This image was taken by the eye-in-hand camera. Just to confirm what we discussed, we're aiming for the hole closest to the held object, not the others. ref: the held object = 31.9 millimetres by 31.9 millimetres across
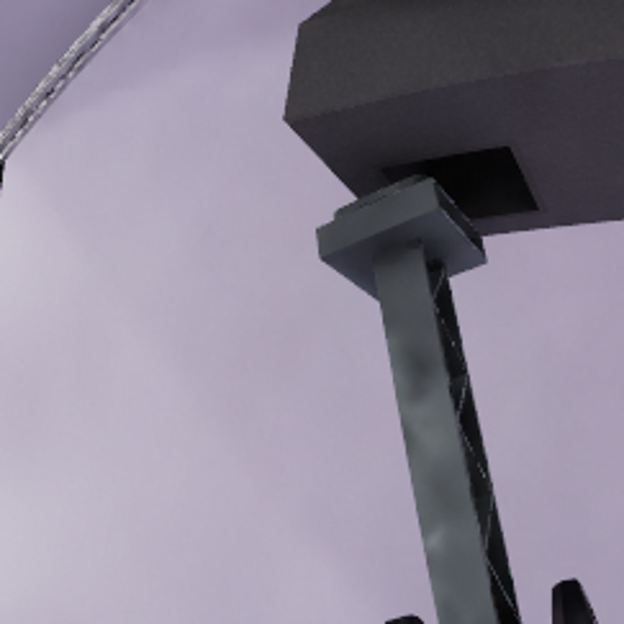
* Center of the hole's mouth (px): (463, 189)
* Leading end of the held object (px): (398, 215)
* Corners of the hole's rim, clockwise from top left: (379, 168), (509, 145), (539, 210), (425, 226)
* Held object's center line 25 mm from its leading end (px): (414, 299)
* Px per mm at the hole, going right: 3.8
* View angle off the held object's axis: 56°
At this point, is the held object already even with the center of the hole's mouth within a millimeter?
No
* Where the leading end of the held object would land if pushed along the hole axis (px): (400, 185)
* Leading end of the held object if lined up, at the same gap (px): (463, 219)
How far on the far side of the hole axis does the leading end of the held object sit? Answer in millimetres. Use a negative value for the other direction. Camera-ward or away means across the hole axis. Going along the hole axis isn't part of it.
-1.4
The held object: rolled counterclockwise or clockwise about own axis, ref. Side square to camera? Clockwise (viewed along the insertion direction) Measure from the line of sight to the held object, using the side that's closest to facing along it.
Counterclockwise
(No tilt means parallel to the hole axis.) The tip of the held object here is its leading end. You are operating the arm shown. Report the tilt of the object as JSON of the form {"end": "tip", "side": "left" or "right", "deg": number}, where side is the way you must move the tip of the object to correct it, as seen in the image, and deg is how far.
{"end": "tip", "side": "right", "deg": 11}
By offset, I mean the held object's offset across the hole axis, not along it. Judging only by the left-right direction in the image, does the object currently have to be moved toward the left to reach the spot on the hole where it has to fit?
No
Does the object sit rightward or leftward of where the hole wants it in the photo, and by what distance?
Leftward, 16.6 mm
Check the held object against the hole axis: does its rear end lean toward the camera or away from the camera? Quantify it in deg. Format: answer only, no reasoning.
6° toward
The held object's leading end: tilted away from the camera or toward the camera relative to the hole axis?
Away
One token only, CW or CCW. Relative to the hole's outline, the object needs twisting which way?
CW
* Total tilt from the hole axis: 12°
